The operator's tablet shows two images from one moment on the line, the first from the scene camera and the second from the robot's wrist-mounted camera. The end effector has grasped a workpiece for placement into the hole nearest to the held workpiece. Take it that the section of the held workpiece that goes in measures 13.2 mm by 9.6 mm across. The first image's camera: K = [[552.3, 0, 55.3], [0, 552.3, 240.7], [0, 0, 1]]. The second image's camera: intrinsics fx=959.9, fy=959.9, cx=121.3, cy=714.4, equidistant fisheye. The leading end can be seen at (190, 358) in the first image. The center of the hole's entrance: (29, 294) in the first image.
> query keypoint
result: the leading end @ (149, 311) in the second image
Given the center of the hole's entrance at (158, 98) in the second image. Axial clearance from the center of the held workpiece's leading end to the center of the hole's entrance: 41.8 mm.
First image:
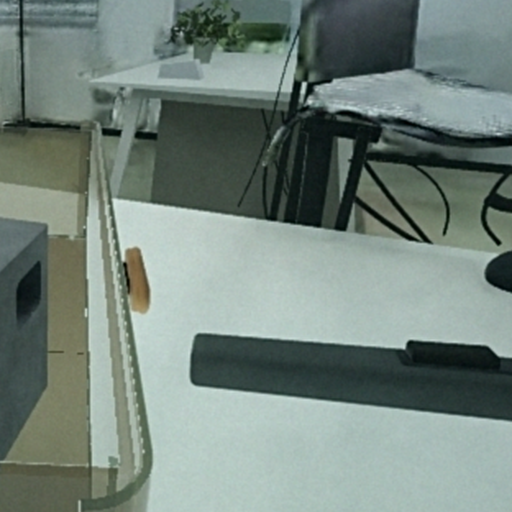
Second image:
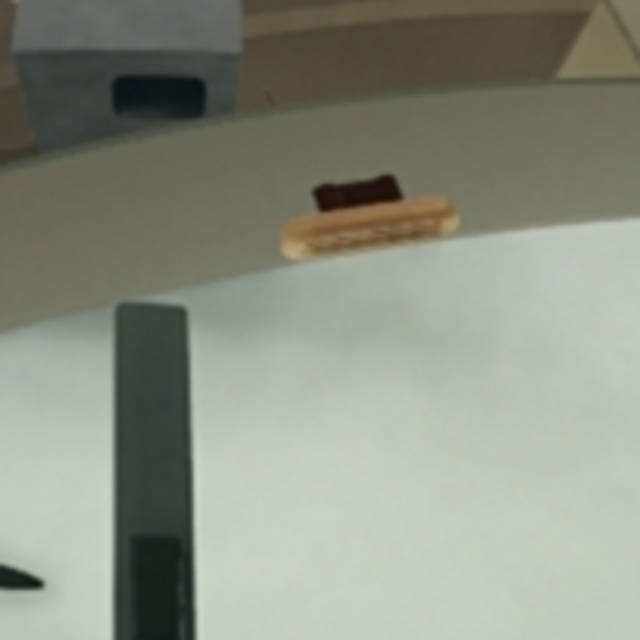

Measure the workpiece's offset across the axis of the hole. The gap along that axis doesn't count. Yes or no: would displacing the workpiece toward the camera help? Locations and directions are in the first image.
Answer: Yes
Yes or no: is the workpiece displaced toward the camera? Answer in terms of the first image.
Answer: No
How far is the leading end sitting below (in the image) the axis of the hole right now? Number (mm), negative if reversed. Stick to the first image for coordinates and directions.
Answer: 8.3
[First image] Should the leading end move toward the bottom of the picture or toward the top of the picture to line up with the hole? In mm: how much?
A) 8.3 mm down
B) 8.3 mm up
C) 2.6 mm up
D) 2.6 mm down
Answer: B
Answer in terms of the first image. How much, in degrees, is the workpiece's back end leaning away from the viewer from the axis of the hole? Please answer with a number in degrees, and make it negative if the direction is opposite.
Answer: 0
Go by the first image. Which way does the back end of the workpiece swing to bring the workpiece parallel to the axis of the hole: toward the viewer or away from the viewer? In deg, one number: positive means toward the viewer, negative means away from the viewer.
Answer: 0
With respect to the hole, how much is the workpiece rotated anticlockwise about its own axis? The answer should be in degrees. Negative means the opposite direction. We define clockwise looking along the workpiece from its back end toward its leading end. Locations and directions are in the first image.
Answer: -7
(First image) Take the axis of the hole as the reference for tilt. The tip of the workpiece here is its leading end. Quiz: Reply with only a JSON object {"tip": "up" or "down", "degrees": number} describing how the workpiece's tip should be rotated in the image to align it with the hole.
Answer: {"tip": "up", "degrees": 6}
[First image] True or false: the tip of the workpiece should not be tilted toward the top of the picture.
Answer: False
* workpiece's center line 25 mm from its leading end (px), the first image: (302, 368)
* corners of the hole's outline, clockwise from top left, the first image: (41, 257), (41, 302), (16, 334), (15, 285)
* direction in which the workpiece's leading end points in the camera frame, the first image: [-0.96, -0.04, 0.28]
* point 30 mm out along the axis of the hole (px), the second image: (152, 228)
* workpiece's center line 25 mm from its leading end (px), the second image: (151, 437)
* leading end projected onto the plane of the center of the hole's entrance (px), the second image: (158, 127)
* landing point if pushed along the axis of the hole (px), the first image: (29, 327)
